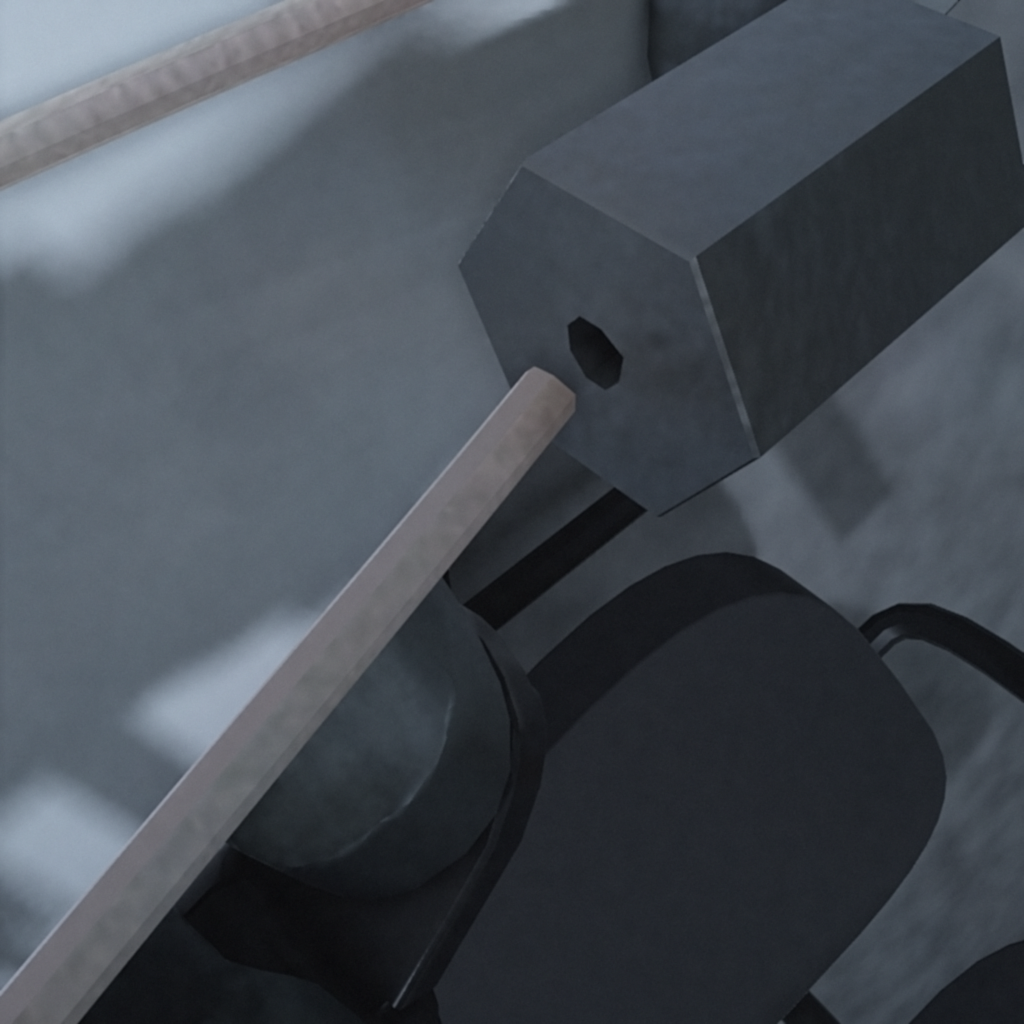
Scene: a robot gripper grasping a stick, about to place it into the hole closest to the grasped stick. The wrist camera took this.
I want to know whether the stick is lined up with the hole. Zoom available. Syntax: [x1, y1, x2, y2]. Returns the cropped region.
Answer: [350, 270, 710, 630]
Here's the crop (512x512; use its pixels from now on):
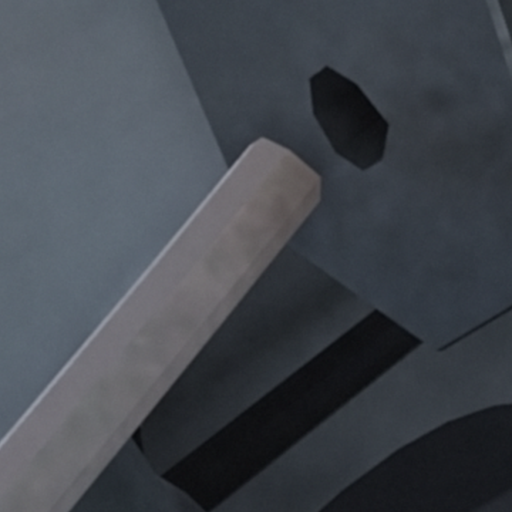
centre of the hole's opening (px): (347, 120)
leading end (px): (286, 172)
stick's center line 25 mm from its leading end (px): (80, 420)
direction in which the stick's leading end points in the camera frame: [0.58, -0.73, 0.36]
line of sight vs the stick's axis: 63 degrees
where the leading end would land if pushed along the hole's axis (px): (346, 127)
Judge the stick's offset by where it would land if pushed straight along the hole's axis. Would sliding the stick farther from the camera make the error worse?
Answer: Yes
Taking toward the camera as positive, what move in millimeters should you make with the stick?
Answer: 0.7 mm
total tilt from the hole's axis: 13 degrees
